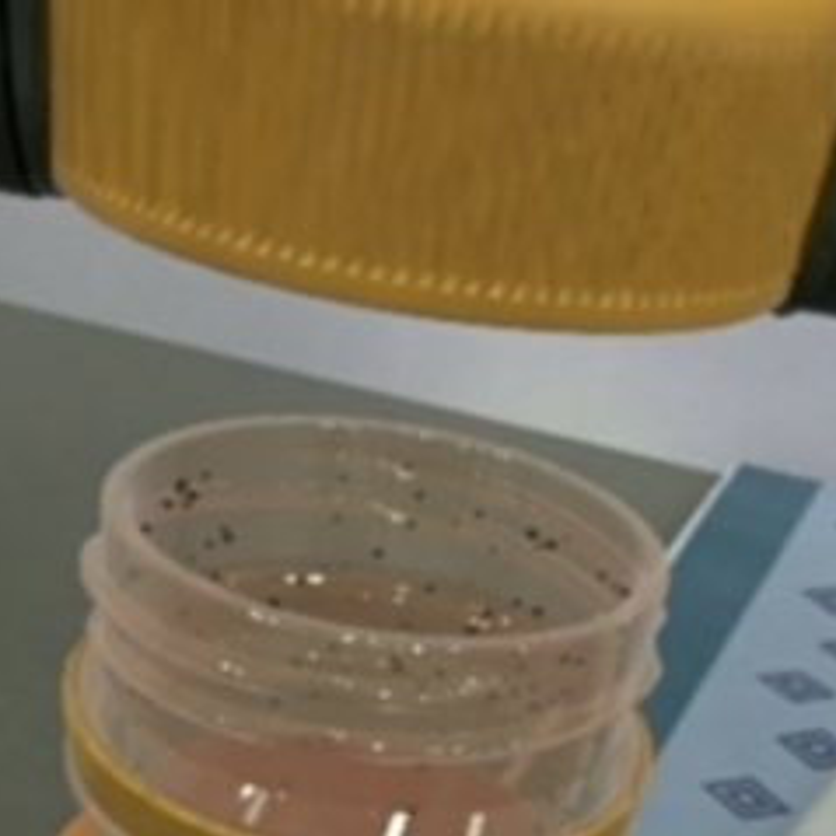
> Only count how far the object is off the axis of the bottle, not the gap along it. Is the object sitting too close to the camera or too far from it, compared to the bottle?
Too far
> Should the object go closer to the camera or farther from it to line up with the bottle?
Closer
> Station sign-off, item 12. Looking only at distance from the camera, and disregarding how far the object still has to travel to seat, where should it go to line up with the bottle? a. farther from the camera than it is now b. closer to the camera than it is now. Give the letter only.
b
